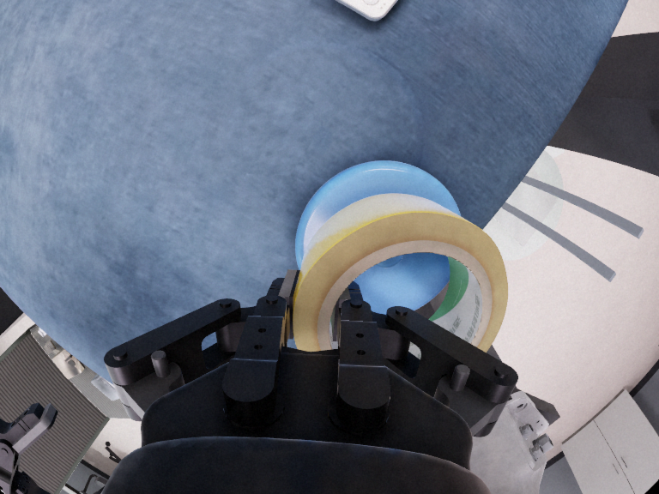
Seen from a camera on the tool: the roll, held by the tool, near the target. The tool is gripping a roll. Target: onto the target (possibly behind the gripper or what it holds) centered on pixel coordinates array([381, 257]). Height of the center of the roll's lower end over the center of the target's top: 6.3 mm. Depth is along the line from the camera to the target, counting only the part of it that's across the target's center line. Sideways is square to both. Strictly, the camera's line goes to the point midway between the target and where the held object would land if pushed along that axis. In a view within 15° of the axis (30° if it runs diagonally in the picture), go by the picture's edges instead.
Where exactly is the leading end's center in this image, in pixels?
(390, 281)
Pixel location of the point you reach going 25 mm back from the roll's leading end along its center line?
(399, 302)
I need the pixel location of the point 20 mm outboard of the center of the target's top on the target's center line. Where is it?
(386, 273)
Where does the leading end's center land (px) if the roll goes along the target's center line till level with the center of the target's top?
(388, 276)
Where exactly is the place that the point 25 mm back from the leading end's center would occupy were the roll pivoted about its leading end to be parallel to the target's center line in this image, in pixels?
(398, 305)
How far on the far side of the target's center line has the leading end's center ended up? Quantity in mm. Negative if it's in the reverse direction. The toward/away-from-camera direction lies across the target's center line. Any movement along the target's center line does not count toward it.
14.7
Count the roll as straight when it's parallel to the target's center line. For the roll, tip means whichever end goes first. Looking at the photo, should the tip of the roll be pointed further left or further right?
It should be pointed further right.
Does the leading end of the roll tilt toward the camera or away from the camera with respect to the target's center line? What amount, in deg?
Away, 3 degrees
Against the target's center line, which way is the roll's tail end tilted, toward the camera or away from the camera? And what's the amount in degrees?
Toward, 3 degrees
